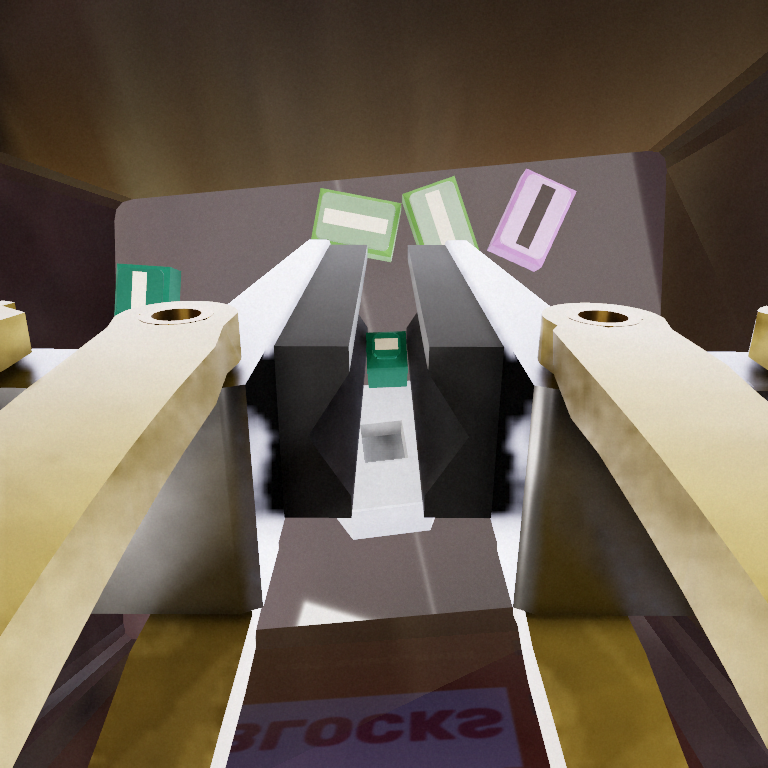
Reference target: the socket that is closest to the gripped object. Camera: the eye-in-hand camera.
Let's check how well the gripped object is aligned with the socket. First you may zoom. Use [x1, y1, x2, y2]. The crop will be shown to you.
[240, 260, 500, 520]
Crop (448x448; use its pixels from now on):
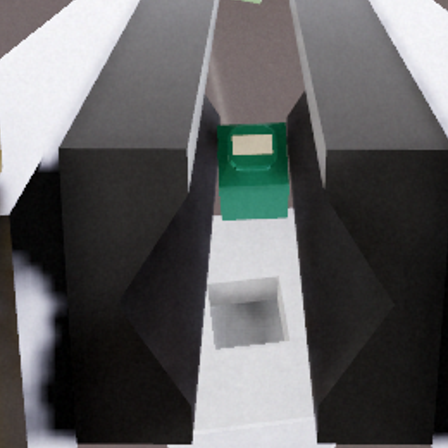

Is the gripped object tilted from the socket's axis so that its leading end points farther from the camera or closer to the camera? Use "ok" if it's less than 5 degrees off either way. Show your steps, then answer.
Leading end at (253, 189)
10 mm back along its center line: (252, 152)
If it were straight, that would be at (254, 139)
The difference has a component of 12.2 px closer to the camera
At about 7.08 px/mm, that's 12.2 / 7.08 = 1.7 mm
Its tail end leans asin(1.7 / 10) = 10° that way, so its leading end points farther from the camera
So: farther

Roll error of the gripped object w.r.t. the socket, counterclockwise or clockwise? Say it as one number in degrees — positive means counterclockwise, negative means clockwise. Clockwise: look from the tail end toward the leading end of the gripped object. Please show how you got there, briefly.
Across its leading end, its midline runs from (220, 191) to (285, 188)
Matched to the socket, that would run from (221, 193) to (285, 185)
So it's rolled about 5° clockwise
So: -5

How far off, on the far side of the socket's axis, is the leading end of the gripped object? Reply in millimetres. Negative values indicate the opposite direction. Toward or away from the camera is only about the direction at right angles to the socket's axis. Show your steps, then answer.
Leading end at (253, 189), socket at (247, 312)
Gap along the axis ≈ 34.1 mm
Pushed straight in, it lands at (249, 322)
Its miss has a component of 10.2 px closer to the camera
Scale that way ≈ 6.01 px/mm
Offset = 10.2 / 6.01 = 1.7 mm
So: -1.7

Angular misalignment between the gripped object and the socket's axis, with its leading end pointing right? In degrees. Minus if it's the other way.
1

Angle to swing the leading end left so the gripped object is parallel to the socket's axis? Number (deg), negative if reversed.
1

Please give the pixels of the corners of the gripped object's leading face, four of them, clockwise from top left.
(219, 162), (283, 159), (287, 218), (221, 220)

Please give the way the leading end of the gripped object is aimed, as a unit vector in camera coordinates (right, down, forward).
[0.01, 0.40, 0.92]

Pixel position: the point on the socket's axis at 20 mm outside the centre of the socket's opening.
(249, 240)
